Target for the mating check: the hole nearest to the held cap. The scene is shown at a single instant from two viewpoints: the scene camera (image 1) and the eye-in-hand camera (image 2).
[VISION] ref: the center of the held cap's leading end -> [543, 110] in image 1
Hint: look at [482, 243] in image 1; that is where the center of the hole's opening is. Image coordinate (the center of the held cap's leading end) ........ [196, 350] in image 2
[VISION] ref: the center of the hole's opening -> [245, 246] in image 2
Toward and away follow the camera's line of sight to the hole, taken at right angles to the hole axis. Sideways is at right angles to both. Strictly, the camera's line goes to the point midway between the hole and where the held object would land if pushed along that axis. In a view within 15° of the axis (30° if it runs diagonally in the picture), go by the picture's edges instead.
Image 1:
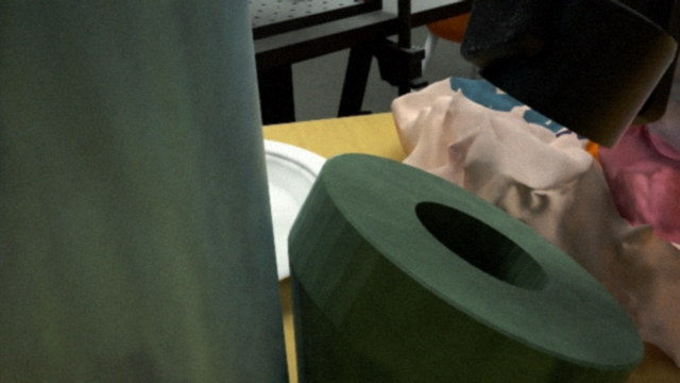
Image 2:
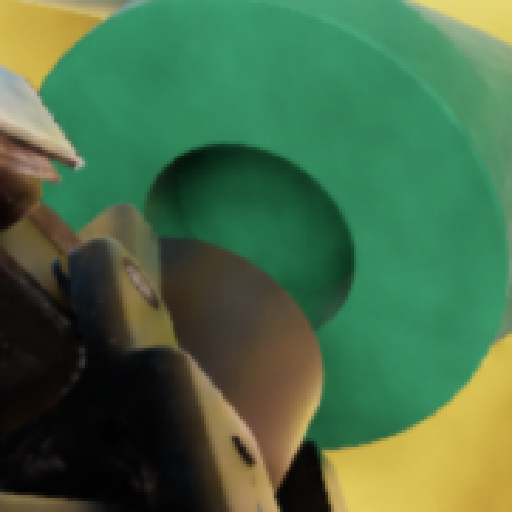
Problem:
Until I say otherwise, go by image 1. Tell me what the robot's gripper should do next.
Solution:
Move the held cap 4 mm right and 5 mm towards the camera. Then push it straight in.
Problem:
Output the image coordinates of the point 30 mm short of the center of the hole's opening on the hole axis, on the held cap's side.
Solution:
[546, 141]
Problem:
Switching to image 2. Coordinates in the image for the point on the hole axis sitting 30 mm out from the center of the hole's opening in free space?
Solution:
[178, 345]
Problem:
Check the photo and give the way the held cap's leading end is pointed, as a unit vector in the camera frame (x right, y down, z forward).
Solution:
[0.42, -0.60, 0.68]
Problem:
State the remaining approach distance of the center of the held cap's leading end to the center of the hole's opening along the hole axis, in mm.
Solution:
36 mm
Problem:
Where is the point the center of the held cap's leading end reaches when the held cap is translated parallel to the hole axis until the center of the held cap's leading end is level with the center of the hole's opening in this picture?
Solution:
[275, 230]
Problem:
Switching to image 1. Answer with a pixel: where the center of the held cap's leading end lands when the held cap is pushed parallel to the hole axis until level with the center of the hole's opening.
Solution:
[470, 229]
